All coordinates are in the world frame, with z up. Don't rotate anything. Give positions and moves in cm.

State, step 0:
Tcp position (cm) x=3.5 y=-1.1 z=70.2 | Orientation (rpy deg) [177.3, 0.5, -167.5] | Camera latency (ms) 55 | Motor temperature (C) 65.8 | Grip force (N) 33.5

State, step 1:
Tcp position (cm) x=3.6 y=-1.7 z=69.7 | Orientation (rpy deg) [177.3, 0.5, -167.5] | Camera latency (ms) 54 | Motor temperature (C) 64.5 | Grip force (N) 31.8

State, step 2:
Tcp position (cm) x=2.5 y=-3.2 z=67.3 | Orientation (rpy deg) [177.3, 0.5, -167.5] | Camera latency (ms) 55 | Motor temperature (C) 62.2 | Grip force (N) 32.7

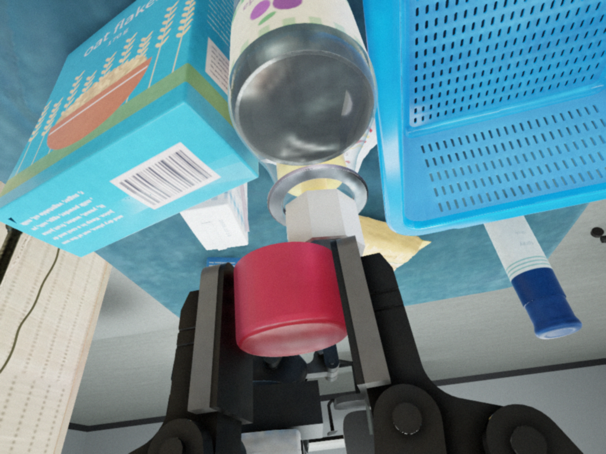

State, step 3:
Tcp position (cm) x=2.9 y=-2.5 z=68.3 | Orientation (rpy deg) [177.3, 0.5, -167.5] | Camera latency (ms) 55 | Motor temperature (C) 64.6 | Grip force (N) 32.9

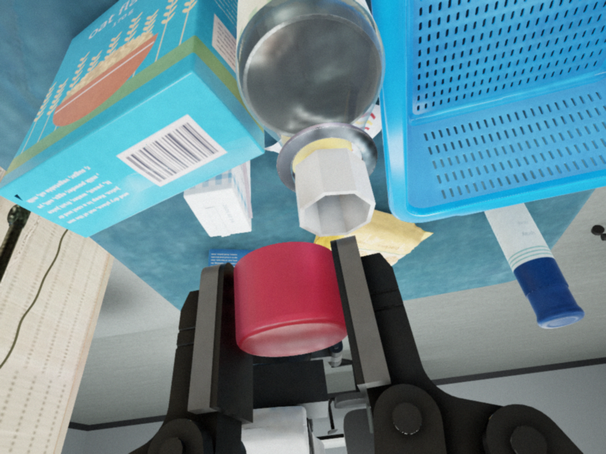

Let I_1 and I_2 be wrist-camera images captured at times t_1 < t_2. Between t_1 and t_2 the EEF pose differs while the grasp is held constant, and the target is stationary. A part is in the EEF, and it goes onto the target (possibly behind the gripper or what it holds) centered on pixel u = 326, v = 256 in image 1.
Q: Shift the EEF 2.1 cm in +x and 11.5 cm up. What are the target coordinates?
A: x=5.0 y=-2.5 z=79.8
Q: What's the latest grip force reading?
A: 32.9 N
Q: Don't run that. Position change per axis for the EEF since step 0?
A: x=-0.6 y=-1.4 z=-1.9
